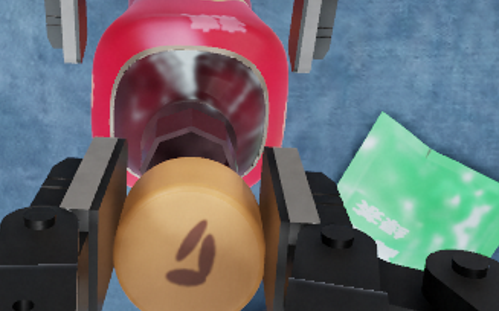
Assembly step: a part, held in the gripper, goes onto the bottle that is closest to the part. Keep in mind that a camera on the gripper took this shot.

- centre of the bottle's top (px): (189, 172)
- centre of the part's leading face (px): (190, 224)
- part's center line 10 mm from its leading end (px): (189, 242)
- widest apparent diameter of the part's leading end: 140 px
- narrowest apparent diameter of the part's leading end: 132 px
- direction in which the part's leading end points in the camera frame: [0.04, -0.16, 0.99]
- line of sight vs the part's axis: 21.8°
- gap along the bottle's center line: 28.8 mm
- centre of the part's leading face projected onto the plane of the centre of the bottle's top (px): (190, 170)

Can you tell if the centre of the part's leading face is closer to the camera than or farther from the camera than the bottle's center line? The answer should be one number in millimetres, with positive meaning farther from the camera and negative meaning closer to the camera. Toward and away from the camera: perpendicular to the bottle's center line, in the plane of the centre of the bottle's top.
-0.6

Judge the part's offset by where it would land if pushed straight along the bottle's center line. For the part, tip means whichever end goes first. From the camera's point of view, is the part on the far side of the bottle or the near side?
The near side

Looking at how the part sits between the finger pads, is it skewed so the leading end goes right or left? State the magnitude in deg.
0.7° left

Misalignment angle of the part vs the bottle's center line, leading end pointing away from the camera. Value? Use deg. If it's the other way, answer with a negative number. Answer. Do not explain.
+5.8

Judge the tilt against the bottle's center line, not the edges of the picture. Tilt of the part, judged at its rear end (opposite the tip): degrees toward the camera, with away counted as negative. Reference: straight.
5.8°
